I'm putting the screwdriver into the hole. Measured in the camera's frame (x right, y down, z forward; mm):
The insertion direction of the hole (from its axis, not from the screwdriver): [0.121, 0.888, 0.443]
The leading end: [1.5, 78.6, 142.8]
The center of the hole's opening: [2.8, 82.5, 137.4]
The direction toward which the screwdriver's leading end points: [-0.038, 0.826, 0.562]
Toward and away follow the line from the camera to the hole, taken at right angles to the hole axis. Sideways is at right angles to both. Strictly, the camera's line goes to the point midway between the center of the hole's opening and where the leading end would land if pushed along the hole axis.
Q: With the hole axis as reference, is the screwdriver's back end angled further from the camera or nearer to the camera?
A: Nearer

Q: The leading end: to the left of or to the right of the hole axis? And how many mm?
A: Left, 0.1 mm

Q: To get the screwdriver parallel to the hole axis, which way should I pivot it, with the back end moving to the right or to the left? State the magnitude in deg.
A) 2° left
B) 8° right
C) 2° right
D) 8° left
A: D

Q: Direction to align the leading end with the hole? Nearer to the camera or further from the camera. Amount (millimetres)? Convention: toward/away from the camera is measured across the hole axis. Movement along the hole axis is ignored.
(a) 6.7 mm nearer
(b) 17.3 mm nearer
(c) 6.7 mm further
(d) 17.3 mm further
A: a
